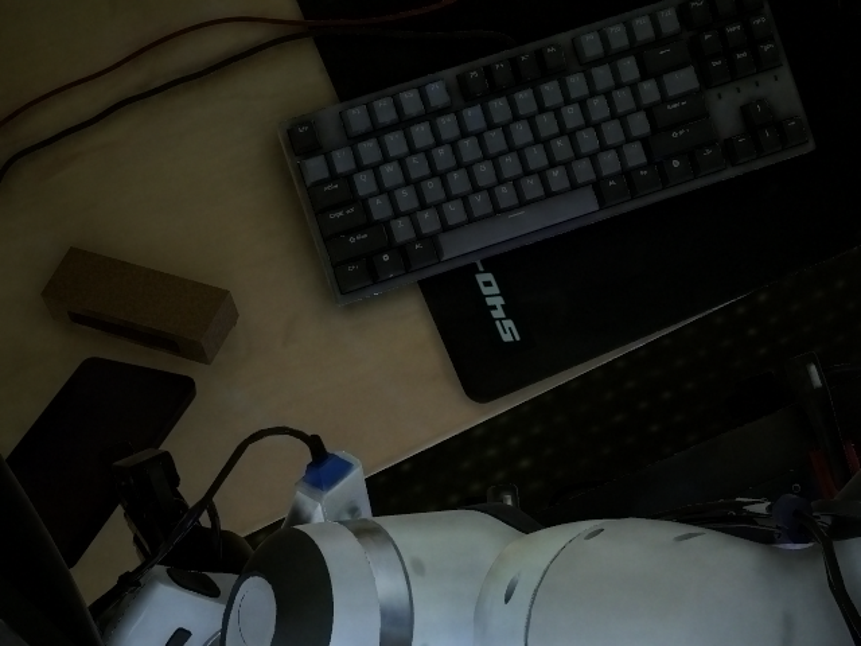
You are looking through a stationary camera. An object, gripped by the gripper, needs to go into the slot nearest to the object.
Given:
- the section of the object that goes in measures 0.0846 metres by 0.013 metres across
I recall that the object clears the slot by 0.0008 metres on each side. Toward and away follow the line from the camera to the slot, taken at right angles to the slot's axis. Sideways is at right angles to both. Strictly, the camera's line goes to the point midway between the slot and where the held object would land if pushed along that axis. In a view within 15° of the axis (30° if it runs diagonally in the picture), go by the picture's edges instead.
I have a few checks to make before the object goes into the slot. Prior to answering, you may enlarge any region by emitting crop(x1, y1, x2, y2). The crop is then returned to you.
crop(0, 220, 420, 640)
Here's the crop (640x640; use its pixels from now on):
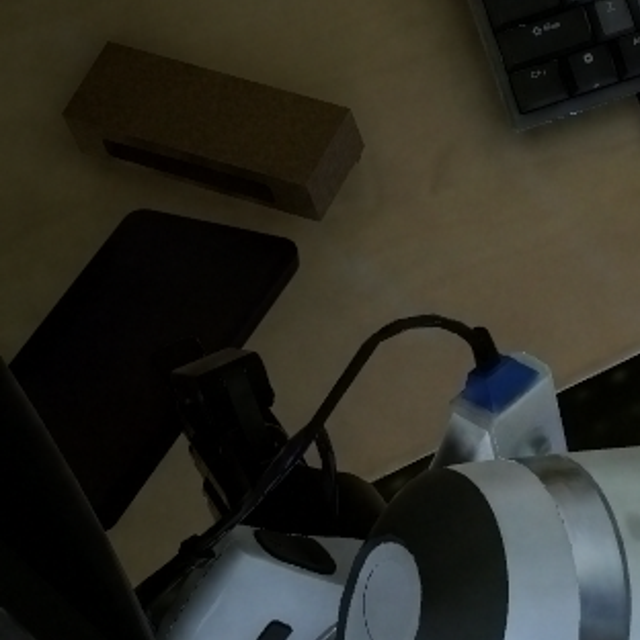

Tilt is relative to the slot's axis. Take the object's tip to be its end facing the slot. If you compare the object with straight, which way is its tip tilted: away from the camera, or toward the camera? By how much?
Away from the camera, 15 degrees

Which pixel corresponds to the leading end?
[219, 230]

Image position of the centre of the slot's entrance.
[187, 170]

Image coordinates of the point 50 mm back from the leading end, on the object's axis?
[165, 303]

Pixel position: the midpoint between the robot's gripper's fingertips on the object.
[177, 364]

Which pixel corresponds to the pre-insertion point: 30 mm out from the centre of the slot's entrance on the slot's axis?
[155, 224]

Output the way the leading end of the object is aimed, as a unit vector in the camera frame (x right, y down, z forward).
[0.38, -0.60, 0.70]

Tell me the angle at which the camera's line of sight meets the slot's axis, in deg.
65 degrees

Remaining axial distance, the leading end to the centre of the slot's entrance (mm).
18.0 mm

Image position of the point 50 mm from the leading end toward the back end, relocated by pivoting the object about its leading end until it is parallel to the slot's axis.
[164, 321]

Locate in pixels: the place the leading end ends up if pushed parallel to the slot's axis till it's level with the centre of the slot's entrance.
[238, 198]
